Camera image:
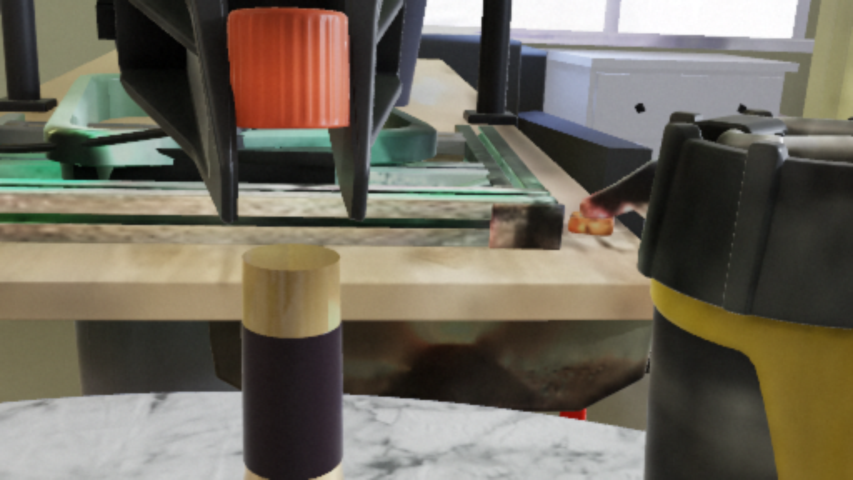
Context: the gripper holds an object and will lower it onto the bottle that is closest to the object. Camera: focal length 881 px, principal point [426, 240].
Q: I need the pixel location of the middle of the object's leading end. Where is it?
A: [290, 125]
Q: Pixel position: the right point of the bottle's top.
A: [340, 255]
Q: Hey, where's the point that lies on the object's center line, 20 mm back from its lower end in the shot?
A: [288, 22]
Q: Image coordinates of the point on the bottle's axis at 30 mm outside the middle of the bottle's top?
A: [290, 112]
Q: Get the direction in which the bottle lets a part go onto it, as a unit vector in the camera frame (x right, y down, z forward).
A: [-0.04, 0.96, 0.26]
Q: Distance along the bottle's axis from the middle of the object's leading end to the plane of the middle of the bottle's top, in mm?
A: 27.7 mm
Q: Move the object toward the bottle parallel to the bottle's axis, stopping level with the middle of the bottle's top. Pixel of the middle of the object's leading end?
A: [290, 259]
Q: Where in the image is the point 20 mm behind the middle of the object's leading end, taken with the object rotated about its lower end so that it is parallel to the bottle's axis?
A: [290, 22]
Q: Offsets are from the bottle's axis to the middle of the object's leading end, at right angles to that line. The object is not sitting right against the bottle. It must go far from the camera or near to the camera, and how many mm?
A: Far from the camera, by 2.4 mm.
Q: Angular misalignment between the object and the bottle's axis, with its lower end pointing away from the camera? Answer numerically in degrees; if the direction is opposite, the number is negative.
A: -5.1
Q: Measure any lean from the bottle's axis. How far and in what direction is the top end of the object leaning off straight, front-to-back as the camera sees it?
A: 5.1° away from the camera
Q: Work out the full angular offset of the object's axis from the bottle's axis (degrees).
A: 5.3°
